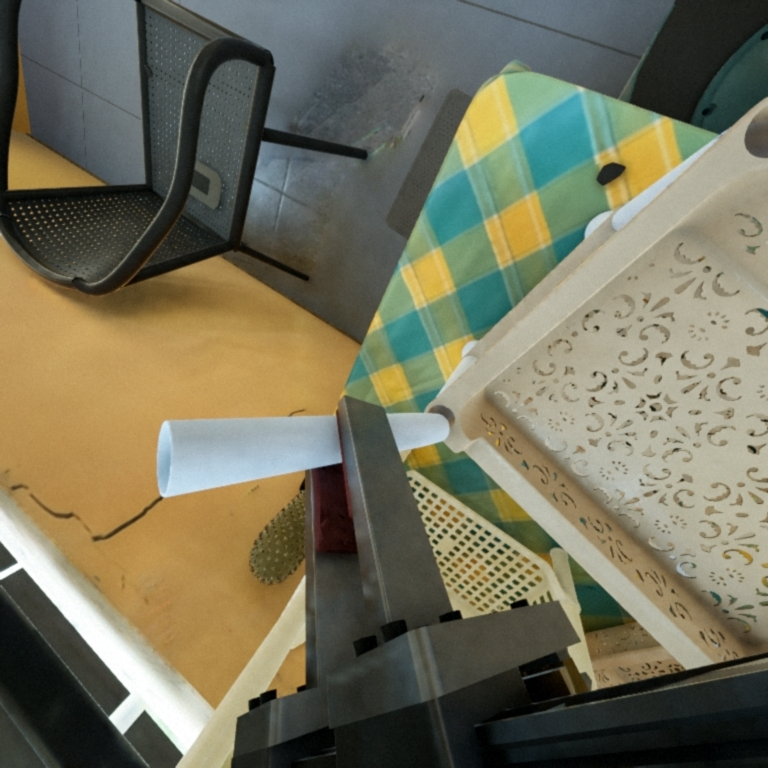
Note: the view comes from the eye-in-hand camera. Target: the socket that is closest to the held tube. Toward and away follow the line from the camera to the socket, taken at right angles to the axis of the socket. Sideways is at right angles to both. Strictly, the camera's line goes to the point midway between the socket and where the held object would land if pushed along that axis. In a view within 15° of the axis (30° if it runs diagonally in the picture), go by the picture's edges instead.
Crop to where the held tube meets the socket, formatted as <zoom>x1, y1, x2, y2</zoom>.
<zoom>360, 380, 470, 490</zoom>
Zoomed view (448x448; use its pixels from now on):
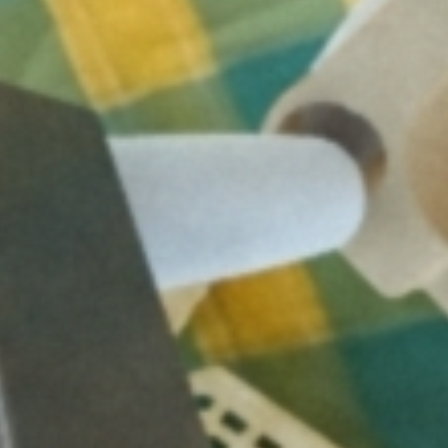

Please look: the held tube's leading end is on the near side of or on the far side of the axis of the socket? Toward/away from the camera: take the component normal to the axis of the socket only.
far side

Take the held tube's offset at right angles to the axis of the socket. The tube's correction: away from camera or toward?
Toward the camera.

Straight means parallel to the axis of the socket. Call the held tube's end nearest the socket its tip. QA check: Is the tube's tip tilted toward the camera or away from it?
The tip is tilted 9° away from the camera.

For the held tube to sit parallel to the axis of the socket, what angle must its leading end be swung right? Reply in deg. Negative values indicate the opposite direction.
-27

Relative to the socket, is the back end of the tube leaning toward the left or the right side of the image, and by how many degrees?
Toward the left side, 27 degrees

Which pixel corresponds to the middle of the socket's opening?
(328, 155)

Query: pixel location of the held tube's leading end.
(316, 193)

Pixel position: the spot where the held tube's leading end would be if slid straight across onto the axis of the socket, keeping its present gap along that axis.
(316, 178)

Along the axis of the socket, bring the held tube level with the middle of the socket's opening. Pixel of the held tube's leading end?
(328, 170)
